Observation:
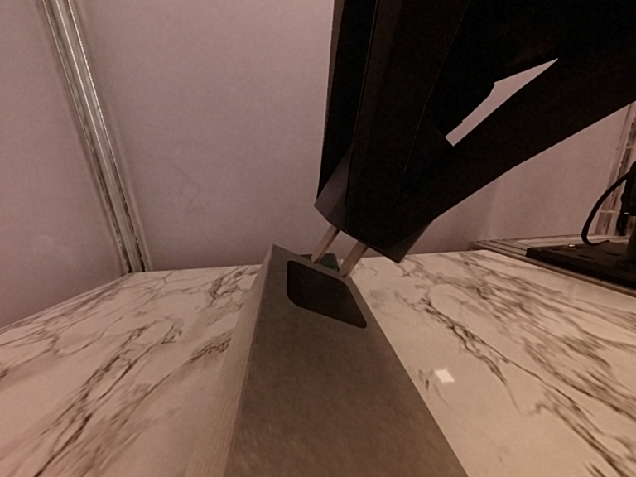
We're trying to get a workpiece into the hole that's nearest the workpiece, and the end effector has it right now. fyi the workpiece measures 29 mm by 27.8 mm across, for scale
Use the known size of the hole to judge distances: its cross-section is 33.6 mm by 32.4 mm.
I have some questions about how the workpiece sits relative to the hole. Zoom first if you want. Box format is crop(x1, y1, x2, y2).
crop(180, 180, 390, 390)
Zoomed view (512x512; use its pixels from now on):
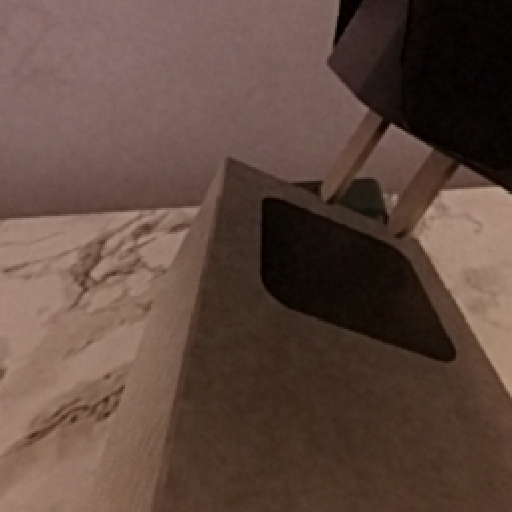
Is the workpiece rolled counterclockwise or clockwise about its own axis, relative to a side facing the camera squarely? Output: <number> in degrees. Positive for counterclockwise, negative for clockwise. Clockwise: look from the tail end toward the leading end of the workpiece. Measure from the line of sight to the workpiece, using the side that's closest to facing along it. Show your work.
Across its leading end, its midline runs from [320, 196] to [396, 234]
Square to the camera, that would run from [321, 189] to [399, 243]
So it's rolled about 28° counterclockwise
So: 28
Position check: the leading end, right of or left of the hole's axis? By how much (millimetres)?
Left, 3.1 mm
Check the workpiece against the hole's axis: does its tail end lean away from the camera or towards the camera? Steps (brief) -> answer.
If it were straight, the workpiece would be seen about 70° from end-on
It's seen about 73° from end-on
Its tail end leans 73 - 70 = 3° away from the camera, so its leading end points towards the camera
So: Away
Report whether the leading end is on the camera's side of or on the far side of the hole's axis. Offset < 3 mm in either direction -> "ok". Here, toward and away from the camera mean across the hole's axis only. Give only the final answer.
Camera's side
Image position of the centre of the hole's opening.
[350, 268]
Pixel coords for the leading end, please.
[359, 216]
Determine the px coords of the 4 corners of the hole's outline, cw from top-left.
[261, 190], [404, 250], [466, 370], [260, 299]
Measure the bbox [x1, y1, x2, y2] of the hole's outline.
[260, 190, 466, 370]
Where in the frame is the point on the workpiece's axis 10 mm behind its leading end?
[397, 162]
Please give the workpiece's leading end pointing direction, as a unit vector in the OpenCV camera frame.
[-0.53, 0.82, 0.20]
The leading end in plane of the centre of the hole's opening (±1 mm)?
No
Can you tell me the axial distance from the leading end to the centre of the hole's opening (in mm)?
11.6 mm
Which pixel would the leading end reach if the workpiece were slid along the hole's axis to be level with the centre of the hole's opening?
[323, 275]
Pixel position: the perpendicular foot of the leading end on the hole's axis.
[384, 213]
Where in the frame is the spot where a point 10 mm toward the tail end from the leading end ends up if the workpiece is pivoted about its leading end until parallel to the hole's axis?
[393, 160]
